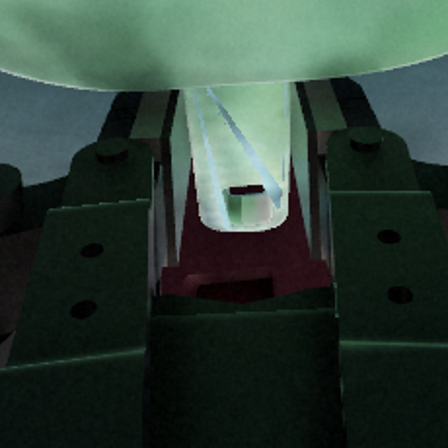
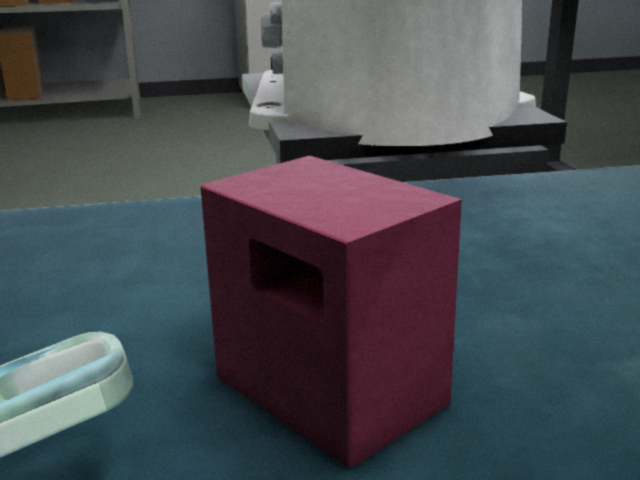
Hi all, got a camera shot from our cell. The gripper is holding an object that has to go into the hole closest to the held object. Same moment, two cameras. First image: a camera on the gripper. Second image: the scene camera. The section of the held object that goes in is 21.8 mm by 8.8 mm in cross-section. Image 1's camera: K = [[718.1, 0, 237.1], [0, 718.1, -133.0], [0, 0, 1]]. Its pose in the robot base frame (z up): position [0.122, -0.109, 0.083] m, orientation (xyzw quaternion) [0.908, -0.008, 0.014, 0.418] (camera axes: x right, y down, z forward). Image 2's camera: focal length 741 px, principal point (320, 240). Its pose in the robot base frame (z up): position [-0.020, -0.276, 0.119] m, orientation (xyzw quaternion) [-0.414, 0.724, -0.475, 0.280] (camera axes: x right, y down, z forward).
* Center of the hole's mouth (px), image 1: (228, 297)
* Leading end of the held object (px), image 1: (245, 215)
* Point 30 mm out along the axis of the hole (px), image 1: (201, 276)
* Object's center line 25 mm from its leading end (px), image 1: (243, 171)
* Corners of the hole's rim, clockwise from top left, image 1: (183, 275), (272, 266), (275, 321), (183, 330)
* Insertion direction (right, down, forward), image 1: [0.22, 0.63, 0.75]
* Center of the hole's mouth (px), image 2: (284, 279)
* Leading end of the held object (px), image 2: (126, 356)
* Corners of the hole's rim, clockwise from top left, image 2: (248, 236), (322, 269), (323, 324), (251, 287)
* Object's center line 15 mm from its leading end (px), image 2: (59, 384)
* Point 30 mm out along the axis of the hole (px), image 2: (174, 322)
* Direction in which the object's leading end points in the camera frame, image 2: [0.85, -0.33, 0.42]
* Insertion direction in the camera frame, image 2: [0.74, -0.27, 0.62]
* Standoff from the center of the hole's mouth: 35 mm
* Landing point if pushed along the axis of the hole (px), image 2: (252, 304)
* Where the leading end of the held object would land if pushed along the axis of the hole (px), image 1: (270, 248)
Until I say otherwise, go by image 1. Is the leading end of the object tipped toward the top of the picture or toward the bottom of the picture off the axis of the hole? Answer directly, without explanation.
Down
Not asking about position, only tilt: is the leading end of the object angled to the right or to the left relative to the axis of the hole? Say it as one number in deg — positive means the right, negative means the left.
-11
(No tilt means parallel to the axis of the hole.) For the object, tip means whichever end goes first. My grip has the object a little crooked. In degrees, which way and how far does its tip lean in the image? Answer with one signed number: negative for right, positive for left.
11°
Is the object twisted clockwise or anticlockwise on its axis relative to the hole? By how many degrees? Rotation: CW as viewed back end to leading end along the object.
Anticlockwise, 1°
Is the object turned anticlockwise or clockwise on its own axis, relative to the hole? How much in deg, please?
Anticlockwise, 1°
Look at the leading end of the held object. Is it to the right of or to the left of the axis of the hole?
Right
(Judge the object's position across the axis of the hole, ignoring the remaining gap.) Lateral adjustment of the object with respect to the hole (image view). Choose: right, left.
Left
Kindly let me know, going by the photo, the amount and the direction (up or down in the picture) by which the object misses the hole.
Up, 12 mm
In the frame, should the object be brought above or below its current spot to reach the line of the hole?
Below
